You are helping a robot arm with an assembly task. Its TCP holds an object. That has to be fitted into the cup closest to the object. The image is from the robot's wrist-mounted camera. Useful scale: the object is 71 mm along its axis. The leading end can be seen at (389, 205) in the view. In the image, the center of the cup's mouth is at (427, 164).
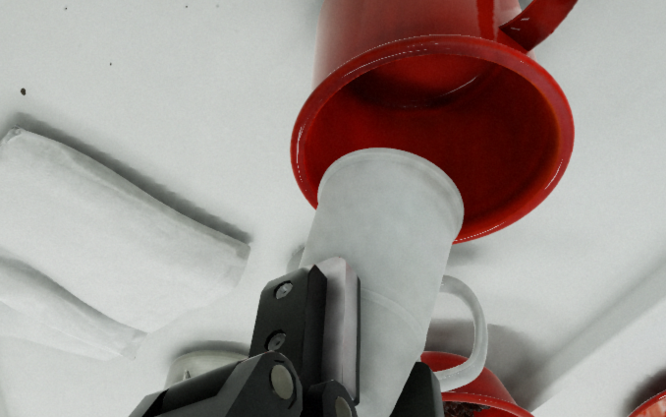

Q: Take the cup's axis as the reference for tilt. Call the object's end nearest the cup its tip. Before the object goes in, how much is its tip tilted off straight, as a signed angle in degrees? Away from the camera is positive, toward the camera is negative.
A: +4°
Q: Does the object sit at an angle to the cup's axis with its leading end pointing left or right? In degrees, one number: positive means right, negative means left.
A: +13
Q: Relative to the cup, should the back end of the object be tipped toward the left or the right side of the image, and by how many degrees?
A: Toward the right side, 13 degrees
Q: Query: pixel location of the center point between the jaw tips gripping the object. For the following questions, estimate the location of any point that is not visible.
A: (361, 326)
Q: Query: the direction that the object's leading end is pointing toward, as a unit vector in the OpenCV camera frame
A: [0.29, -0.71, 0.64]
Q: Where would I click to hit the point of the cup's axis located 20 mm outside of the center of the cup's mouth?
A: (431, 208)
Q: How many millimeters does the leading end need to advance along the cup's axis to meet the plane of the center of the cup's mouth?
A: 18.6 mm
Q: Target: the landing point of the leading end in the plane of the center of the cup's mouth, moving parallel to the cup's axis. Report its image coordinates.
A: (387, 164)
